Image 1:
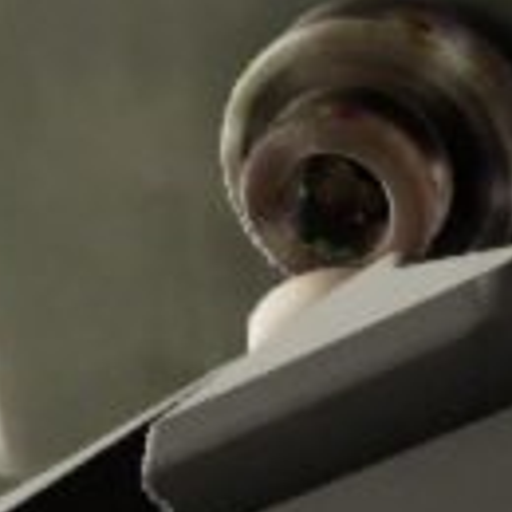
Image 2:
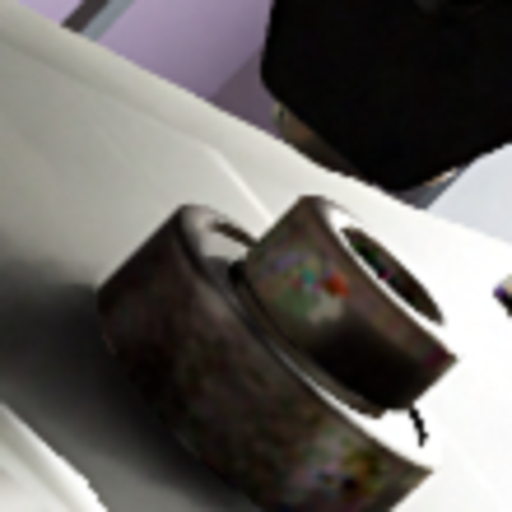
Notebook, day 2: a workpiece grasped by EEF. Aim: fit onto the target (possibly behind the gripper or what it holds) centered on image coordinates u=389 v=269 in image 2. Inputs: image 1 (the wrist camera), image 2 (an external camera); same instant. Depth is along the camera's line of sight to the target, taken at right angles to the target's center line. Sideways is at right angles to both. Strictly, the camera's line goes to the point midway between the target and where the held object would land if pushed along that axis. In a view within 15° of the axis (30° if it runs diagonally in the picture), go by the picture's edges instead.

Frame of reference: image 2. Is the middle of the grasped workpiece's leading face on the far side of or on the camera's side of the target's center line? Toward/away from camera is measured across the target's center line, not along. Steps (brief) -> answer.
Image 2: leading end at (362, 147), target at (389, 269)
Image 1: leading end at (332, 323), target at (332, 209)
Let g be the gap along the axis, d the offset away from image 2's camera, and s the offset to the right in image 2
s ≈ -8.8 mm
In image 2 it looks 5.6 mm out along the axis: 0.98 g + 0.18 d + 0.01 s = 5.6
In image 1 it looks 8.5 mm out along the axis: 0.55 g + 0.73 d - 0.4 s = 8.5
Solving: g = 5.3 mm, d = 2.8 mm
Answer: Far side

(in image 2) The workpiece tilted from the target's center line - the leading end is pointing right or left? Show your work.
Leading end at (362, 147)
10 mm back along its center line: (396, 37)
If it were straight, that would be at (446, 62)
The difference has a component of 51.1 px left
At about 12.32 px/mm, that's 51.1 / 12.32 = 4.1 mm
Its rear end leans asin(4.1 / 10) = 24° that way, so its leading end points right
Answer: Right

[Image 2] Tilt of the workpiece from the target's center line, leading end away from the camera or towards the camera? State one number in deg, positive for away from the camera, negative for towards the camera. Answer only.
17

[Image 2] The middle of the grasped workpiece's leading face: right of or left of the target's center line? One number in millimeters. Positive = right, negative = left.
-8.8

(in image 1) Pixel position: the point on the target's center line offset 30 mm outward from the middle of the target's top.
(206, 382)

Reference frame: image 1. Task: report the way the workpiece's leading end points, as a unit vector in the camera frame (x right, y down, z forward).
[-0.07, -0.73, 0.68]

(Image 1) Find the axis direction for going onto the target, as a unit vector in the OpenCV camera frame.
[0.39, -0.53, 0.75]

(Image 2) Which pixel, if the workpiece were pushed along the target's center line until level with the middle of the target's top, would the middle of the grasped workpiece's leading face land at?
(319, 190)

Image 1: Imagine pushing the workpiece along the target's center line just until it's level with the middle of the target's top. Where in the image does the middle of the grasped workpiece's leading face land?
(349, 296)
